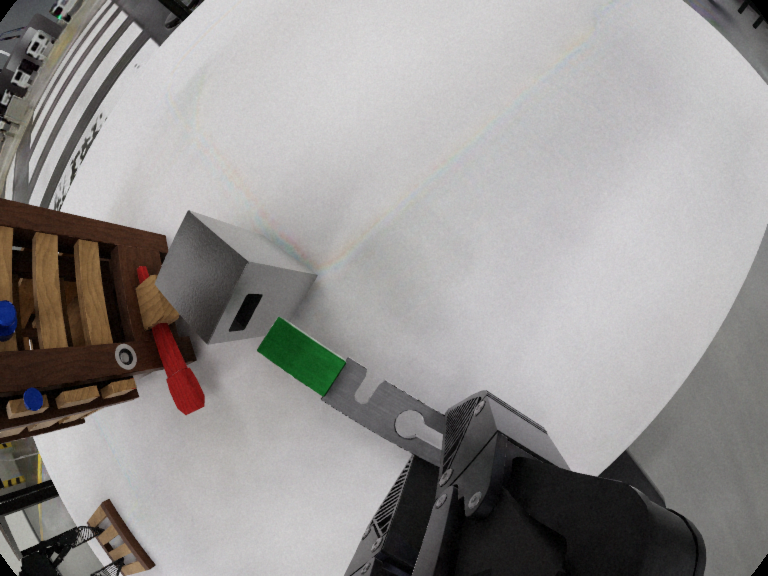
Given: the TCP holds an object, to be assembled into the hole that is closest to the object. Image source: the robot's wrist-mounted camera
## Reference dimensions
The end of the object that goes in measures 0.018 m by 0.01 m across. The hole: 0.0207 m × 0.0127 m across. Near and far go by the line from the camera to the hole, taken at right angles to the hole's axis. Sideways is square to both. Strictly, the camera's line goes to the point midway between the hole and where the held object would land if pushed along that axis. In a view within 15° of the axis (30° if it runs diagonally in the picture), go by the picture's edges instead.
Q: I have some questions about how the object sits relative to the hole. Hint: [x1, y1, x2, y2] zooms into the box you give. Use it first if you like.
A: [200, 240, 410, 450]
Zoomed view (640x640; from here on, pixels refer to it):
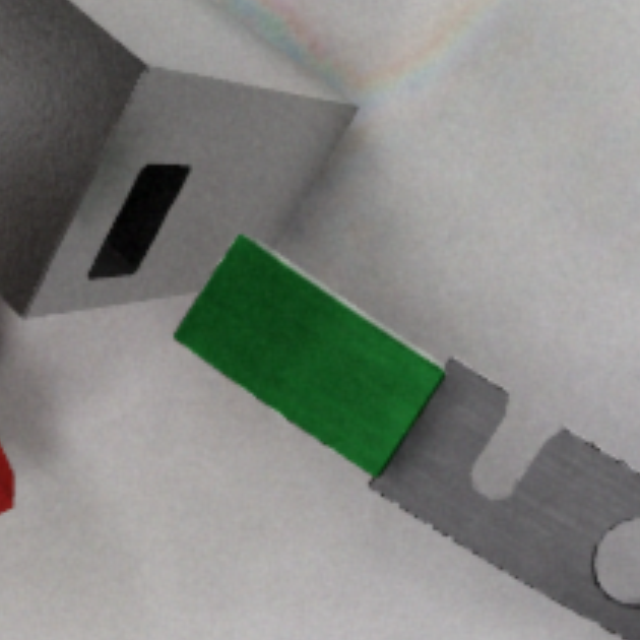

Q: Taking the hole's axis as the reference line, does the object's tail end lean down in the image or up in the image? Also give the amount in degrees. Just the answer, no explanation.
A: up, 5°

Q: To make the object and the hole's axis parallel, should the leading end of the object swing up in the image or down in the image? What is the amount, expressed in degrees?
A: up, 5°

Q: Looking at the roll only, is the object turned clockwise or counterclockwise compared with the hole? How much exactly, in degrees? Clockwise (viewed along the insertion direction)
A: clockwise, 16°

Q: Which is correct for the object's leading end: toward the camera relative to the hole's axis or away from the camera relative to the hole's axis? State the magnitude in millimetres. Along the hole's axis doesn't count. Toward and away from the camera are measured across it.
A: 0 mm

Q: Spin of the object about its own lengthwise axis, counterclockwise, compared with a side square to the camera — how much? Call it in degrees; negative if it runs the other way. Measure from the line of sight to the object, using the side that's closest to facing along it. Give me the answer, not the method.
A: +8

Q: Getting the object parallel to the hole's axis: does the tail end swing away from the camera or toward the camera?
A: toward

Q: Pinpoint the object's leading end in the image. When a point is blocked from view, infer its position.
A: [212, 285]

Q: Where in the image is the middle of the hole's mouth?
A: [139, 222]

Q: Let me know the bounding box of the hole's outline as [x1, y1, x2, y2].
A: [84, 163, 193, 280]

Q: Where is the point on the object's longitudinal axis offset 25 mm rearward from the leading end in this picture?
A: [355, 384]

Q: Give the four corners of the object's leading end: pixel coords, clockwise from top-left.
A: [237, 230], [254, 236], [190, 336], [169, 337]

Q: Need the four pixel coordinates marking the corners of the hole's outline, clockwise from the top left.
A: [144, 163], [193, 165], [135, 274], [84, 280]

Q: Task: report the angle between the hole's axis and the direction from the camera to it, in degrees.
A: 61°

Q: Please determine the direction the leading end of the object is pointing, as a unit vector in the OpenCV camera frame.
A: [-0.84, -0.54, 0.04]

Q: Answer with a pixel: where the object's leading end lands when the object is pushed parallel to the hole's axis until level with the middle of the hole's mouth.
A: [139, 220]

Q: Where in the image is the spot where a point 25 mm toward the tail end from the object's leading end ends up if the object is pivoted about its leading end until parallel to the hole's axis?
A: [343, 393]
